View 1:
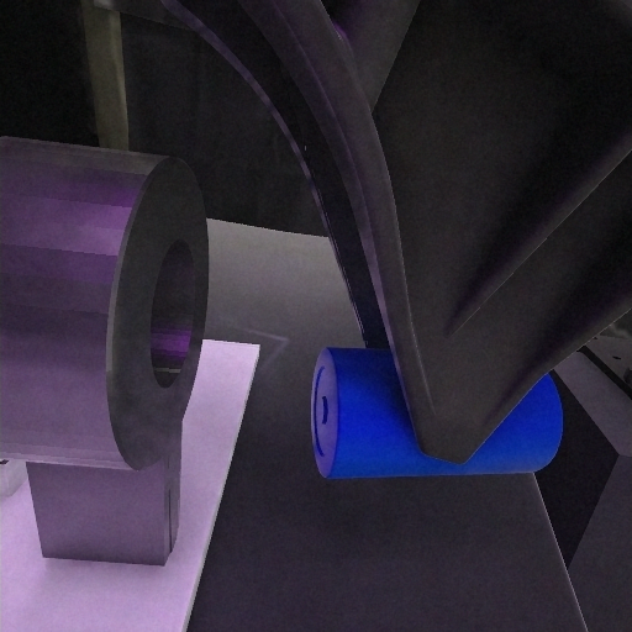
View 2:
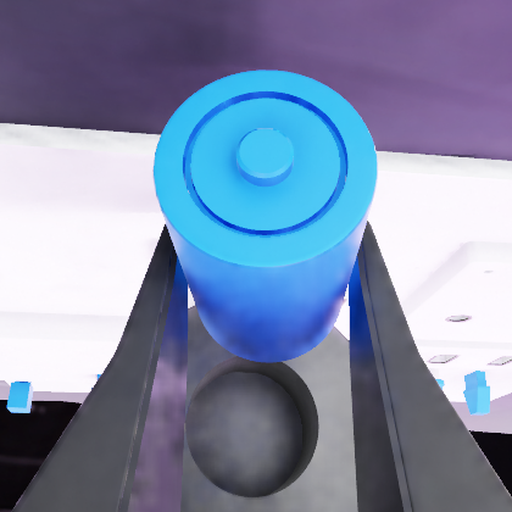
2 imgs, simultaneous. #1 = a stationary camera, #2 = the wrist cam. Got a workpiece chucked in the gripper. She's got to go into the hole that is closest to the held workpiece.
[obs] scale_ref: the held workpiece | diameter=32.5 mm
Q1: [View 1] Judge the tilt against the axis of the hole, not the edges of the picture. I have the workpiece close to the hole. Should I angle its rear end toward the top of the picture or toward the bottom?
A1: Bottom
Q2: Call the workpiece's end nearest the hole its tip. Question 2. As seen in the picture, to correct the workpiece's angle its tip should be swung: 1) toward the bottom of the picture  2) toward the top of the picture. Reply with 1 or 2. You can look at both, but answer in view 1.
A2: 2
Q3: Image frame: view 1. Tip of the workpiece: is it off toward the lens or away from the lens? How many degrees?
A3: Toward the lens, 8°
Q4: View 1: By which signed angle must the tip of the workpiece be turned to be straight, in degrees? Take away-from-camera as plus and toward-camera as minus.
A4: +8°
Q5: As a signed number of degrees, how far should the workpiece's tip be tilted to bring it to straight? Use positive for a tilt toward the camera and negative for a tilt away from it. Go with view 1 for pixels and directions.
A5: -8°
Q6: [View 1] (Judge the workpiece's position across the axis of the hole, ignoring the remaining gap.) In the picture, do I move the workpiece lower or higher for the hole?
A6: Move it higher in the picture.
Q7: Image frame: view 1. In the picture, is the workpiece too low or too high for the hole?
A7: It's too low in the picture.
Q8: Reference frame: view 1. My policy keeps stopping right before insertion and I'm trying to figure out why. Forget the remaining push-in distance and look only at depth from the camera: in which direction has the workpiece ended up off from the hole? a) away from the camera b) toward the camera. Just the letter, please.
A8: a
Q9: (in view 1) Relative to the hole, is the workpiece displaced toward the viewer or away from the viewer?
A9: Away from the viewer
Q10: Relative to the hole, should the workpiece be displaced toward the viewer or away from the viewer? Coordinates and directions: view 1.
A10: Toward the viewer
